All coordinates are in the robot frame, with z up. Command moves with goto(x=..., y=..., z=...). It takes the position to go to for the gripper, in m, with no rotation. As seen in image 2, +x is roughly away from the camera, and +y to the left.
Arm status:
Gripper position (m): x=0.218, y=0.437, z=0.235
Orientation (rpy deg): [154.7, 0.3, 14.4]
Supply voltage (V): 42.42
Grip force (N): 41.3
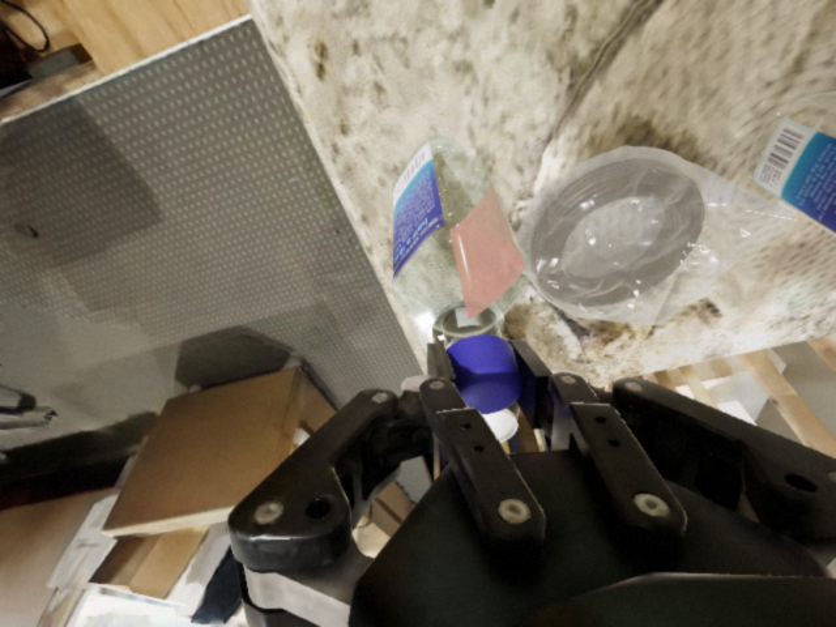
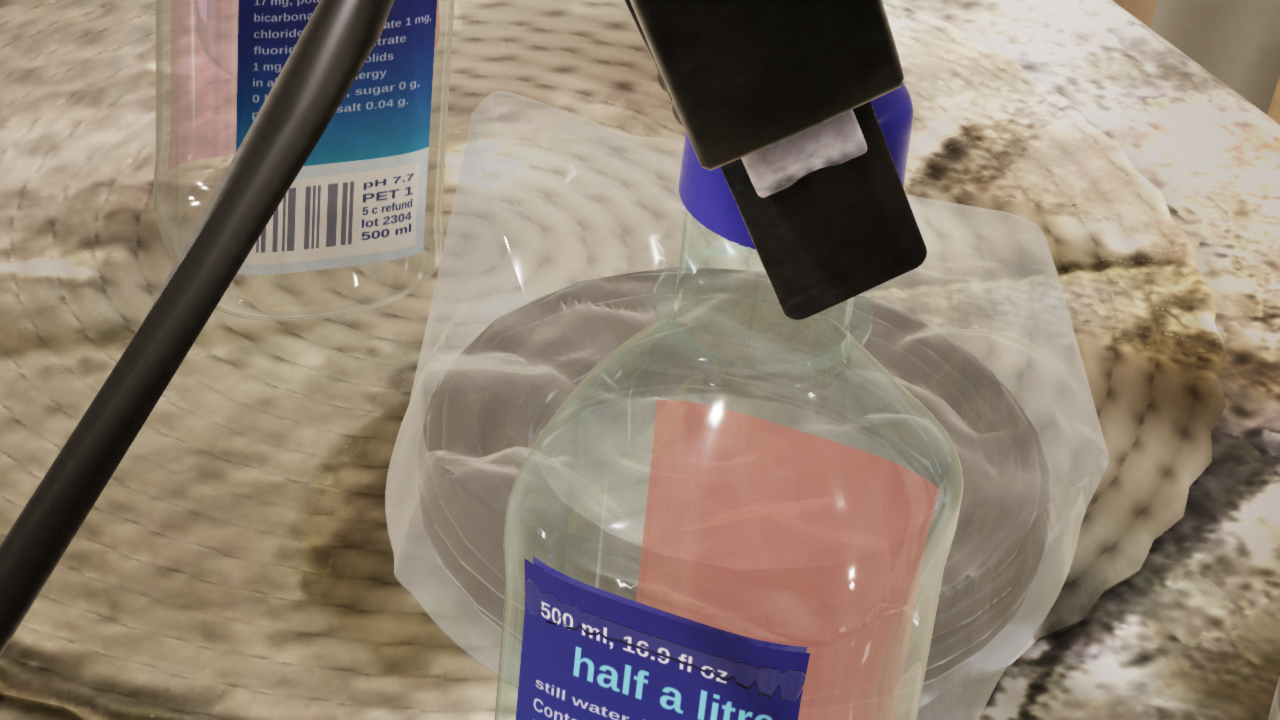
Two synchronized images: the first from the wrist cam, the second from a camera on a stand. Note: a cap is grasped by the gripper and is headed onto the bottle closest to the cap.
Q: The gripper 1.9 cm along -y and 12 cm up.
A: goto(x=0.218, y=0.418, z=0.355)
